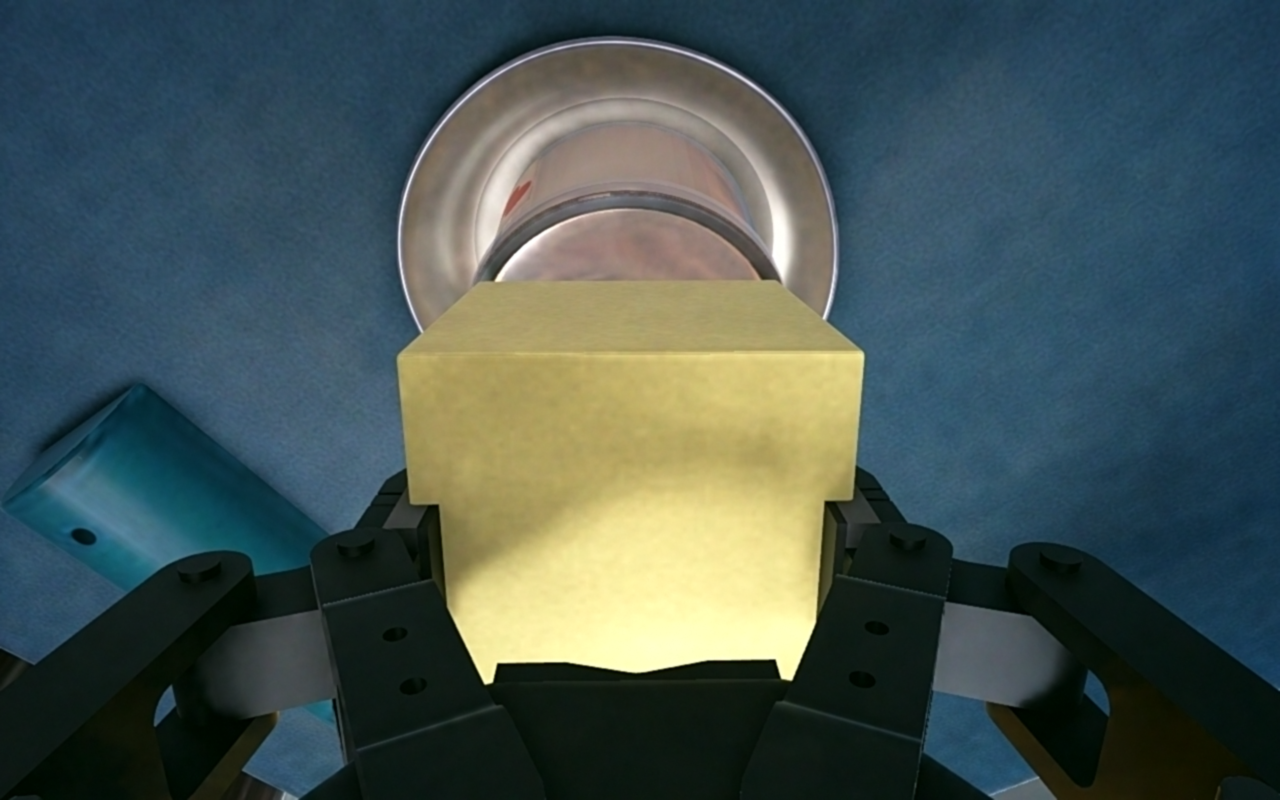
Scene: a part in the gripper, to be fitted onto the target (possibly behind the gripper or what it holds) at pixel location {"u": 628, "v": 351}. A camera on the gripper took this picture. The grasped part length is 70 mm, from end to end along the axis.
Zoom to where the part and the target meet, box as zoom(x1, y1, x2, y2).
zoom(310, 30, 1070, 790)
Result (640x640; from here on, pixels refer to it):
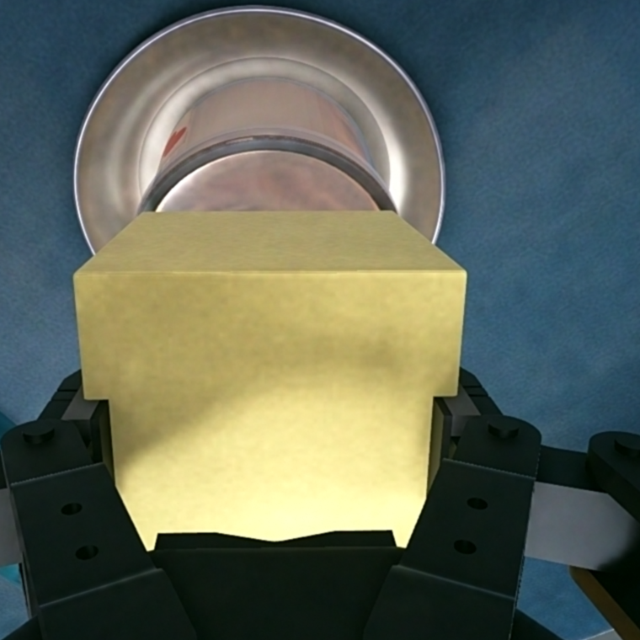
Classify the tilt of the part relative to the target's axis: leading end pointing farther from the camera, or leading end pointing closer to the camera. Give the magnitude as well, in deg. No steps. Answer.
17.6 deg farther
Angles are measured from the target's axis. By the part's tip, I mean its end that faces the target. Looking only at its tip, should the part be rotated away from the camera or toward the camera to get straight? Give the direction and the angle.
Toward the camera, 17.6°
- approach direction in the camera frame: [-0.02, -0.57, 0.82]
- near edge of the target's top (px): (266, 135)
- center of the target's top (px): (268, 270)
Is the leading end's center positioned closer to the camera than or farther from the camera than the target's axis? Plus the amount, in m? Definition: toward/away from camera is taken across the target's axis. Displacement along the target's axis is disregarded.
0.0107 m farther
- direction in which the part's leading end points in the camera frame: [-0.02, -0.29, 0.96]
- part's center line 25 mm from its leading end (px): (269, 363)
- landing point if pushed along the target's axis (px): (268, 300)
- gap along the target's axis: 0.0164 m
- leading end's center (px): (268, 332)
